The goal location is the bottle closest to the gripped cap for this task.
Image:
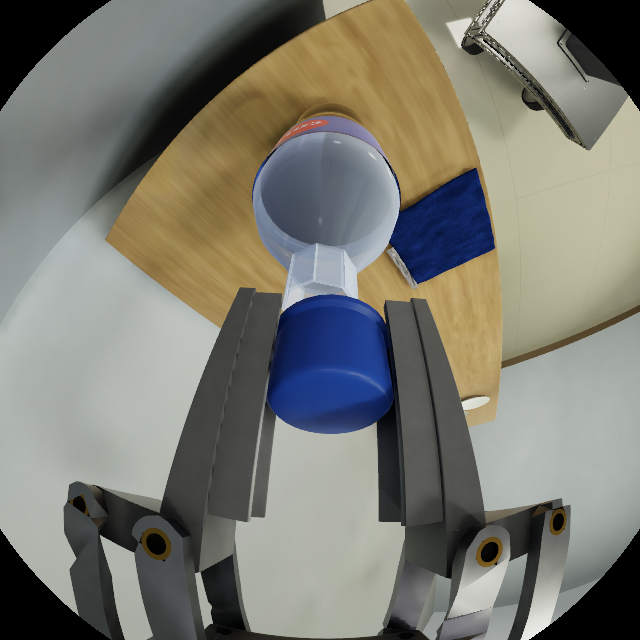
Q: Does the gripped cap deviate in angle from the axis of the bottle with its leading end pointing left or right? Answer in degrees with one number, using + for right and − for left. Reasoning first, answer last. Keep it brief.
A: Leading end at (330, 341)
20 mm back along its center line: (329, 400)
If it were straight, that would be at (328, 407)
The difference has a component of 0.3 px right
At about 4.01 px/mm, that's 0.3 / 4.01 = 0.1 mm
Its rear end leans asin(0.1 / 20) = 0° that way
=> 0

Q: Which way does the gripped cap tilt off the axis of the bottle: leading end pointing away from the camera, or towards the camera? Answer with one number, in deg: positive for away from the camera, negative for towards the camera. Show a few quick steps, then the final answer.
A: If it were straight, the gripped cap would be seen about 58° from end-on
It's seen about 46° from end-on
Its rear end leans 58 - 46 = 12° towards the camera, so its leading end points away from the camera
=> 12

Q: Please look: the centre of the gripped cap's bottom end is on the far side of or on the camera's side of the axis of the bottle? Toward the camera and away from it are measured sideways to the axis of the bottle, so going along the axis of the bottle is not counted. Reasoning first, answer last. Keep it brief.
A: Leading end at (330, 341), bottle at (318, 306)
Gap along the axis ≈ 18.9 mm
Pushed straight on, it lands at (332, 294)
Its miss has a component of 13.3 px towards the camera
Scale that way ≈ 1.9 px/mm
Offset = 13.3 / 1.9 = 7.0 mm
=> camera's side
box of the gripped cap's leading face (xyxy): [273, 294, 388, 376]
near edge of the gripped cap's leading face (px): (334, 294)
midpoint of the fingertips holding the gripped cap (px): (331, 323)
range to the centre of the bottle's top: 9.4 cm
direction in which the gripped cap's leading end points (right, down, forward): [0.04, -0.65, 0.76]
